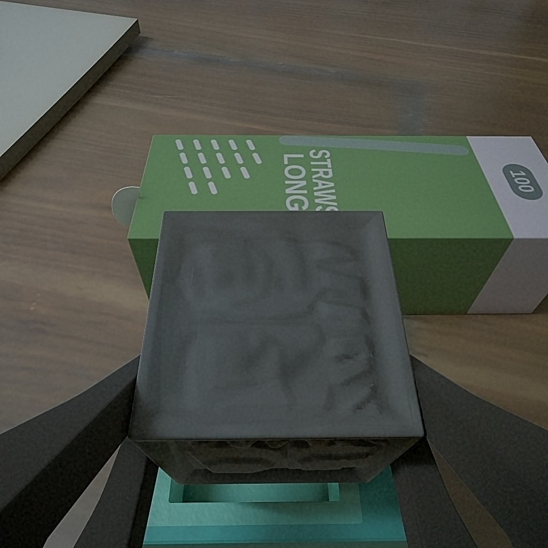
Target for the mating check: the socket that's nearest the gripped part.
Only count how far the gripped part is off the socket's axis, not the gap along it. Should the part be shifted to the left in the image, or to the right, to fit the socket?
It should be shifted to the left.
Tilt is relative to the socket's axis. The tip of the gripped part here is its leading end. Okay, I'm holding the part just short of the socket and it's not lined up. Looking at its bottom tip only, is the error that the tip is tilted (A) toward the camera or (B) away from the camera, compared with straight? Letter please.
B
